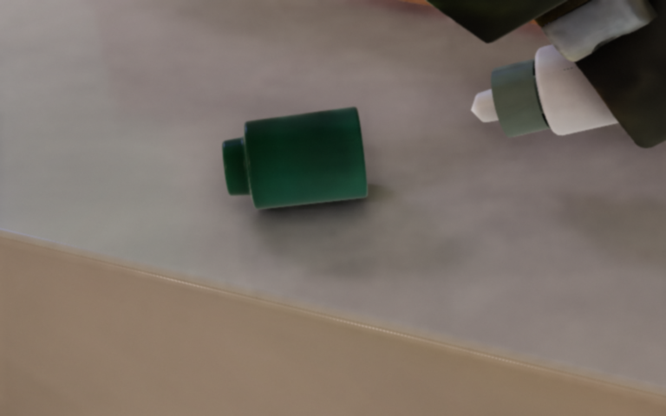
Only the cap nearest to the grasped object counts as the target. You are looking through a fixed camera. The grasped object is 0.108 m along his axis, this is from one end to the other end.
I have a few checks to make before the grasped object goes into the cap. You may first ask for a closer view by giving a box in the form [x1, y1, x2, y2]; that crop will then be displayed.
[286, 0, 666, 380]
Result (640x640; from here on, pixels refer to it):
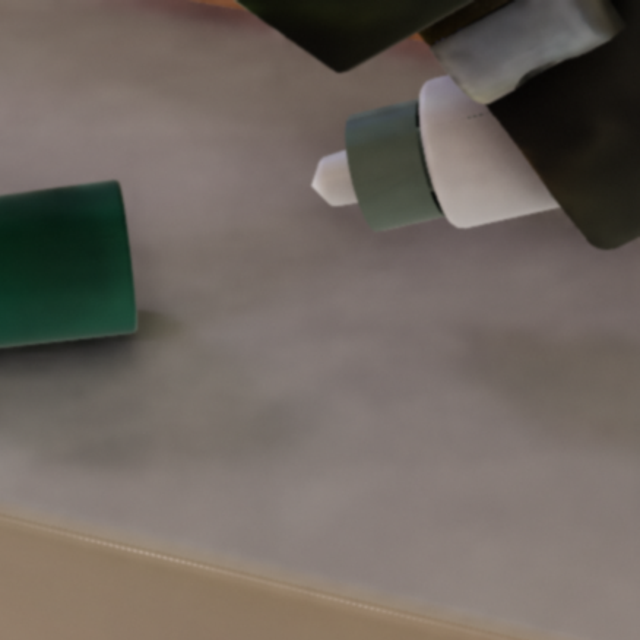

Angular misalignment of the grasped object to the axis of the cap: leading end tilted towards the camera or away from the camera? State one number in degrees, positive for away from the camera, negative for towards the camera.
20

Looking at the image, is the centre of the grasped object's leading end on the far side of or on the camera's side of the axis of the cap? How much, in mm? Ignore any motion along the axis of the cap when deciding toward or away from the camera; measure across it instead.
Unclear from this view: probably between 12.0 mm to the camera's side and 11.0 mm to the far side. A closer look or another angle would help.

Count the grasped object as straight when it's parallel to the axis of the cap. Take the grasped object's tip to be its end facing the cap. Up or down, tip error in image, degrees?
Down 6°

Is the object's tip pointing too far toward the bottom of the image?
Yes
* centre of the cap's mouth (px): (128, 256)
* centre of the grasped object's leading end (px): (311, 185)
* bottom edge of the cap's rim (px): (136, 326)

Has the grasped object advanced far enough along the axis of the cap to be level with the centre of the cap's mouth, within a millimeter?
no
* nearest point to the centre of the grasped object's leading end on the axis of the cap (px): (316, 233)
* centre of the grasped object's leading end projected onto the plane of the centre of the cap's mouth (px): (122, 208)
